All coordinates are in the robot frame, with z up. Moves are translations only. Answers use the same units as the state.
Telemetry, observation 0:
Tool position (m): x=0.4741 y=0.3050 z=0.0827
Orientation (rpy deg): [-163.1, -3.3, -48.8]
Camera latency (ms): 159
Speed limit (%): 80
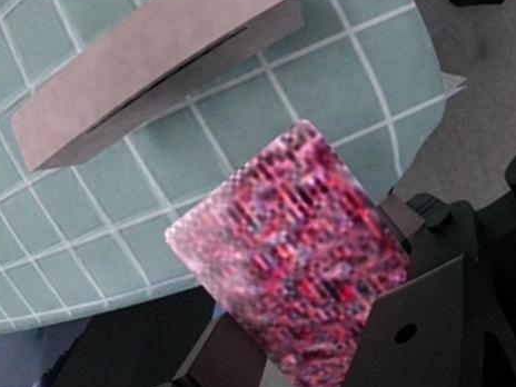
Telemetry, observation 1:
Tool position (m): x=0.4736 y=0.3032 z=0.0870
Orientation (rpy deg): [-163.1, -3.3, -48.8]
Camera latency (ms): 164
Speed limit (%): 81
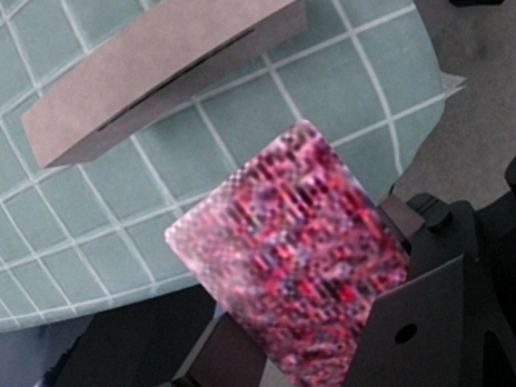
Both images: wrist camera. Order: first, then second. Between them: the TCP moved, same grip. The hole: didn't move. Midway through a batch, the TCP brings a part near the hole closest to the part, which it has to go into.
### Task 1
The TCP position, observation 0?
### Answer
x=0.4741 y=0.3050 z=0.0827
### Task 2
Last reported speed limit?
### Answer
81%
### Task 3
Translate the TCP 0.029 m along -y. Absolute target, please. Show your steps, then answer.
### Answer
Now at x=0.4736 y=0.3032 z=0.0870
Move by x=0.0000 y=-0.0290 z=0.0000
x: 0.4736 + 0.0000 = 0.4736
y: 0.3032 - 0.0290 = 0.2742
z: 0.0870 + 0.0000 = 0.0870
=> x=0.4736 y=0.2742 z=0.0870
